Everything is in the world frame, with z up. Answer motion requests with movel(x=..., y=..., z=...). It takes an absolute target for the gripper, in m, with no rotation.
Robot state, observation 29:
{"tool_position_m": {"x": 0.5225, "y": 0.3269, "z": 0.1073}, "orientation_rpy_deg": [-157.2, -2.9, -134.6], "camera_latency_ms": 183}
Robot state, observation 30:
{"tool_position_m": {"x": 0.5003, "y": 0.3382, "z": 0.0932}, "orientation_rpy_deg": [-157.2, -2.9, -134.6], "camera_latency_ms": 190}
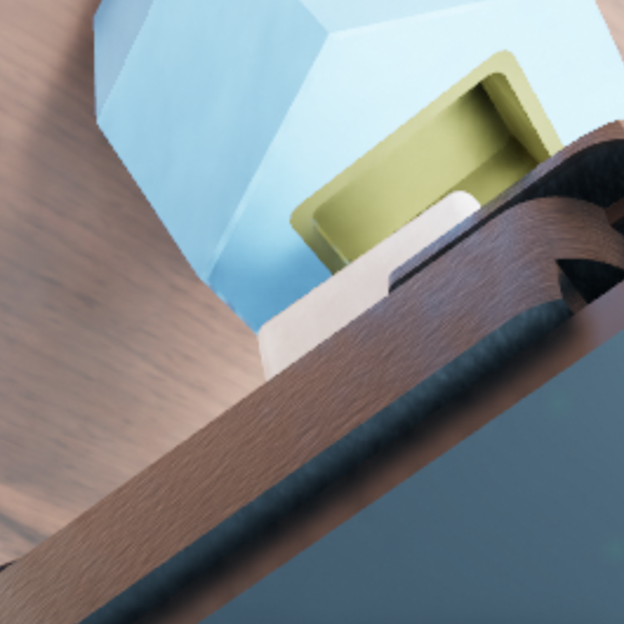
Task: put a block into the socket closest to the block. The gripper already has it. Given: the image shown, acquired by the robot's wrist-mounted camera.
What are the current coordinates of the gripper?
{"x": 0.5003, "y": 0.3382, "z": 0.0932}

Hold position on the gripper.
movel(x=0.5003, y=0.3382, z=0.0932)

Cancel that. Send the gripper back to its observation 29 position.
movel(x=0.5225, y=0.3269, z=0.1073)
